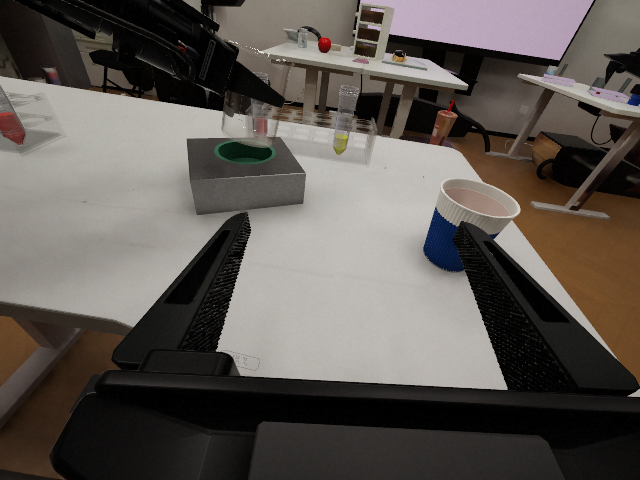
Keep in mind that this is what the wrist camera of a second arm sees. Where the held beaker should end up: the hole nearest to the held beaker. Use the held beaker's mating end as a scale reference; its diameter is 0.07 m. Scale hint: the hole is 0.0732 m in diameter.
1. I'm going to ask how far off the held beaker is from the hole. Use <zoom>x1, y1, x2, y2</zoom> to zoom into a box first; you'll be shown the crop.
<zoom>150, 30, 330, 210</zoom>
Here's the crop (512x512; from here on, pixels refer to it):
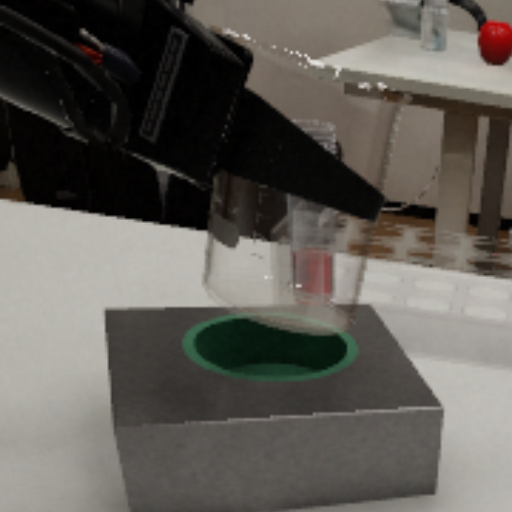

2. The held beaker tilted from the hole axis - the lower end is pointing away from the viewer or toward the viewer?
Toward

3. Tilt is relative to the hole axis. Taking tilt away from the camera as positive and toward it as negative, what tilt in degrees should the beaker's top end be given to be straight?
-4°

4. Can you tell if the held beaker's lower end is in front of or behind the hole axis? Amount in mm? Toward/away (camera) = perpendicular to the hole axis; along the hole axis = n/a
Unclear from this view: probably between 17.0 mm in front and 2.0 mm in front. A closer look or another angle would help.

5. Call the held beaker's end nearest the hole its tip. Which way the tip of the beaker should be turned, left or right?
It should be turned to the right.

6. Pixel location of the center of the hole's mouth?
(271, 344)

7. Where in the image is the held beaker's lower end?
(279, 308)

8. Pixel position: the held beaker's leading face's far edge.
(277, 287)

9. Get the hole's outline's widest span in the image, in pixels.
153 px

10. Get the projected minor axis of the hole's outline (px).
60 px

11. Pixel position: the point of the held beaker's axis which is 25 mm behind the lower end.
(288, 253)

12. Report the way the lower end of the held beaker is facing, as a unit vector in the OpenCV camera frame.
[-0.30, 0.80, 0.52]

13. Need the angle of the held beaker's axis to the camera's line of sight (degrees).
74 degrees

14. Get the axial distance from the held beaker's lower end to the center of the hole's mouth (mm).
20.5 mm

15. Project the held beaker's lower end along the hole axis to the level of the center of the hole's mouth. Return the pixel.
(281, 349)
